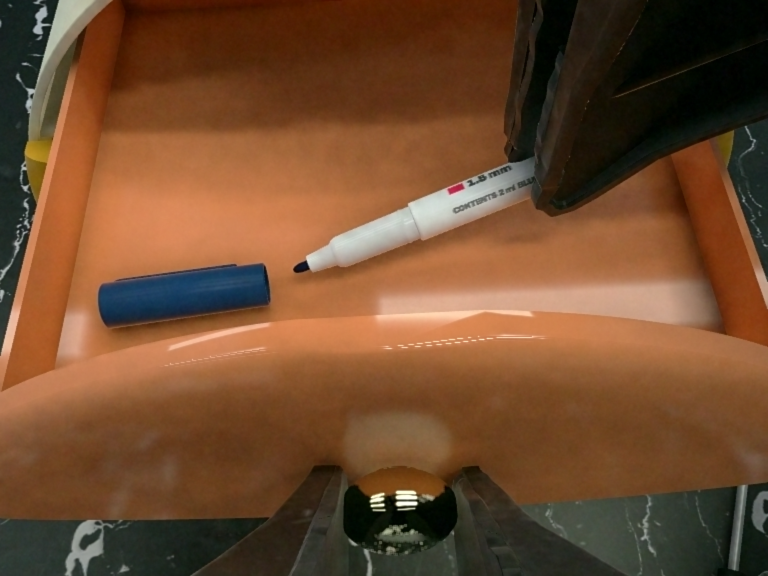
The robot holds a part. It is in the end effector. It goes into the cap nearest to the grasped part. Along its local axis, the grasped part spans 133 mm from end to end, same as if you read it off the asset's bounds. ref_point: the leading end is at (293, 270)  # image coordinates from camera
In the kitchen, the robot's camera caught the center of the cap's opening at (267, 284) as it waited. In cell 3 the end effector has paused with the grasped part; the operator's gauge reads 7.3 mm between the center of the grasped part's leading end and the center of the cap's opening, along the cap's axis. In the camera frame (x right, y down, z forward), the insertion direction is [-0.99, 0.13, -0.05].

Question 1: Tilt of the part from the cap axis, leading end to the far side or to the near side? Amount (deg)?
Far side, 7°
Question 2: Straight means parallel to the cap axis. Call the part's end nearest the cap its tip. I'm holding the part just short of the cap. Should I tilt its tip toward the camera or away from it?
Toward the camera.
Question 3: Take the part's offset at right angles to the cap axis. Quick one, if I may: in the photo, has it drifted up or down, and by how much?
Up, 2.5 mm
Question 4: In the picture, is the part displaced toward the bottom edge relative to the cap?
No
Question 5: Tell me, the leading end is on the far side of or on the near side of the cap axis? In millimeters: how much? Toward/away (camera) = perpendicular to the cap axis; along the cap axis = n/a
Hard to tell from this view: somewhere between 9.0 mm to the near side and 1.0 mm to the far side. A closer look or another angle would help.
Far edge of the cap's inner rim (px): (269, 283)
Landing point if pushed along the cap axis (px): (264, 274)
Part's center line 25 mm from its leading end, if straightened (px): (392, 257)
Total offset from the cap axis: 4.7 mm
